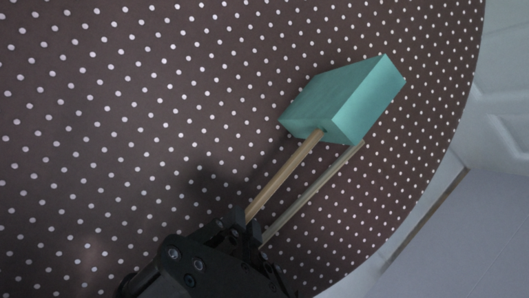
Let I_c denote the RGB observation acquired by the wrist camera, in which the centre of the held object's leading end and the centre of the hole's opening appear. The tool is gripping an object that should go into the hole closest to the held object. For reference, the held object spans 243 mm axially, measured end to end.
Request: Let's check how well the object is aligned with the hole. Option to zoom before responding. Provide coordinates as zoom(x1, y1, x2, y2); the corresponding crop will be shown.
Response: zoom(270, 70, 370, 170)
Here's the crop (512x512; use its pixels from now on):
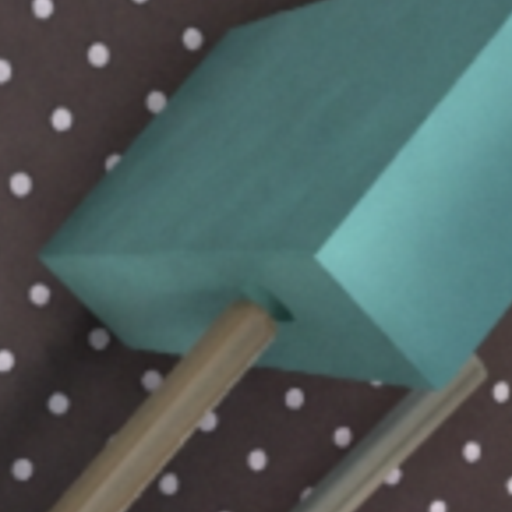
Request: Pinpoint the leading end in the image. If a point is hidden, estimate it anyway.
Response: [260, 310]
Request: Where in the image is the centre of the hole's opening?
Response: [267, 302]
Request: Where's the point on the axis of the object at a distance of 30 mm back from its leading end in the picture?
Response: [96, 500]
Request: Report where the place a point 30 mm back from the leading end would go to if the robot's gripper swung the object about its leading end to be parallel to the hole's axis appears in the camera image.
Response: [102, 503]
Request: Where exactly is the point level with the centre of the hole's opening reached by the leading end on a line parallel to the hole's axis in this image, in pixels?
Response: [270, 298]
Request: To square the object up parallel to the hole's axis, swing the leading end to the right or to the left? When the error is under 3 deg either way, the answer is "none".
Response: none
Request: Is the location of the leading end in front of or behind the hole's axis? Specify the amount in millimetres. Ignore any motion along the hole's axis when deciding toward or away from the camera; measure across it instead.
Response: In front, 2 mm
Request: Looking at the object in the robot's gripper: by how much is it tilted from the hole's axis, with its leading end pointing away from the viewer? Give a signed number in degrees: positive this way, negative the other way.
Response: -3.8
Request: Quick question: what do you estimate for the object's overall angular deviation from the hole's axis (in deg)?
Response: 4.1 deg
